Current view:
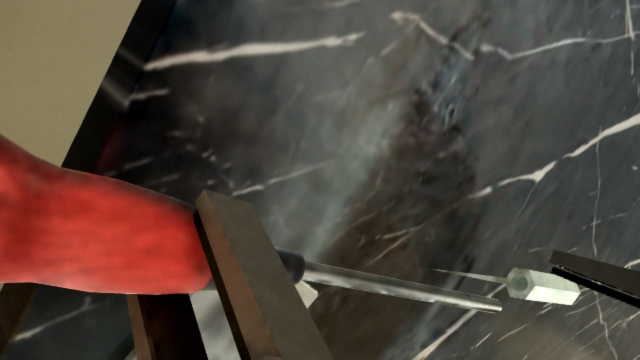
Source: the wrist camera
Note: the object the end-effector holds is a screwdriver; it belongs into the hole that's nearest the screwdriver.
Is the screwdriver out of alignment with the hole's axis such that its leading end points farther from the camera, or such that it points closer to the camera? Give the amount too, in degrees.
closer, 3°
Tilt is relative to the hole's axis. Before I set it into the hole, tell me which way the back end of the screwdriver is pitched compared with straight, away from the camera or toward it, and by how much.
Away from the camera by 3°
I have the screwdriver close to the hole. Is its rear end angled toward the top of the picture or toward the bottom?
Top
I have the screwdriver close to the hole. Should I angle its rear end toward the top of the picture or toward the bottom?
Bottom
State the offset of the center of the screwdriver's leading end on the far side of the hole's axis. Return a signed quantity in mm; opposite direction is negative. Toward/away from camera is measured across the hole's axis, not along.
2
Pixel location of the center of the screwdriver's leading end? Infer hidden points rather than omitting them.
(496, 306)
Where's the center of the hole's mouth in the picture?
(519, 283)
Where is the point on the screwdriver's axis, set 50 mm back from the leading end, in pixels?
(410, 290)
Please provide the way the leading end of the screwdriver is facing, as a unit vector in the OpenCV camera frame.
[0.74, 0.24, 0.63]
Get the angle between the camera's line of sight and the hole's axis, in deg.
28°
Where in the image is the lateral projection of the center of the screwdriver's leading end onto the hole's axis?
(504, 280)
